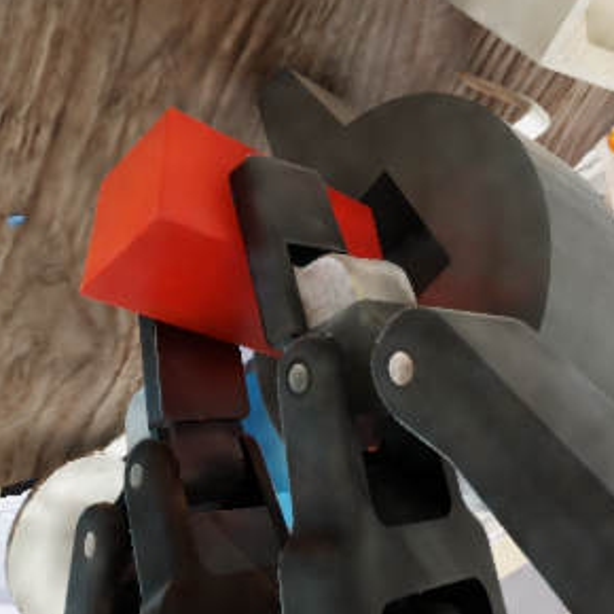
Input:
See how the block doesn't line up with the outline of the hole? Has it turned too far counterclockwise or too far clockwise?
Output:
clockwise

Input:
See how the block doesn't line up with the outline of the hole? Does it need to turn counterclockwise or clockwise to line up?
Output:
counterclockwise

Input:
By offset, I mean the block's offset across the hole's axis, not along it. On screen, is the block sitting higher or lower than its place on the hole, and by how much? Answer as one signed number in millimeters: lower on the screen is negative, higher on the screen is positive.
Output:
-8 mm

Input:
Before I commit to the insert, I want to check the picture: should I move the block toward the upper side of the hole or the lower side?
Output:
Move it toward the upper side in the picture.

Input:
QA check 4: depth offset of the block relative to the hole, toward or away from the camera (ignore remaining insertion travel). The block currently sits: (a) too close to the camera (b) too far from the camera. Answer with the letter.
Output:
b

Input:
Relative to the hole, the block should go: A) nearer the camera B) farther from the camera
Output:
A
